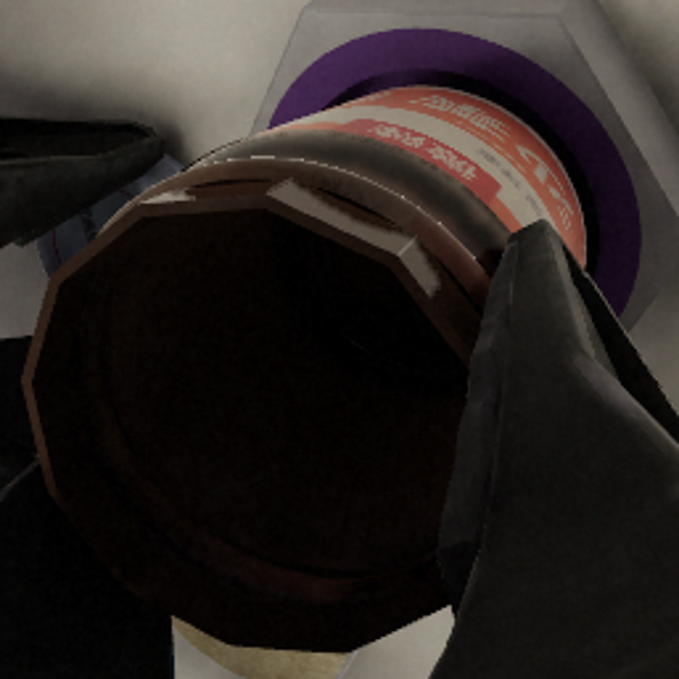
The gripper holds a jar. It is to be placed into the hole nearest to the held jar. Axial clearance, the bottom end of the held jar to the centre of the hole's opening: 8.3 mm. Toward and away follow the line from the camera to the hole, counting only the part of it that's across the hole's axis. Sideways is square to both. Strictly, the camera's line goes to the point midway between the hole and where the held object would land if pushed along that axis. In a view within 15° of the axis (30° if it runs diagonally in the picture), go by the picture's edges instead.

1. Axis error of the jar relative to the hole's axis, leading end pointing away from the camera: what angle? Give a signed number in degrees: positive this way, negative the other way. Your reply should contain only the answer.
+18
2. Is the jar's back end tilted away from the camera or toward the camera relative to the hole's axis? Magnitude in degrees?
toward, 18°
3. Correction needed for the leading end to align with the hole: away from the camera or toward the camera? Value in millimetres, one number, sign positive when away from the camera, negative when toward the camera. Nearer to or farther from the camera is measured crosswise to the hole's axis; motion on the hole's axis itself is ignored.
+0.6
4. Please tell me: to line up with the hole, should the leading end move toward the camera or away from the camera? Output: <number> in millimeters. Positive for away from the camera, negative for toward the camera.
+0.6
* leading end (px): (427, 242)
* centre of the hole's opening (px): (438, 223)
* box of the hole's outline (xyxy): [293, 69, 599, 358]
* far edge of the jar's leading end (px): (343, 348)
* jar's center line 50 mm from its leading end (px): (359, 318)
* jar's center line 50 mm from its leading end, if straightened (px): (313, 389)
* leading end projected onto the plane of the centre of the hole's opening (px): (442, 223)
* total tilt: 18°
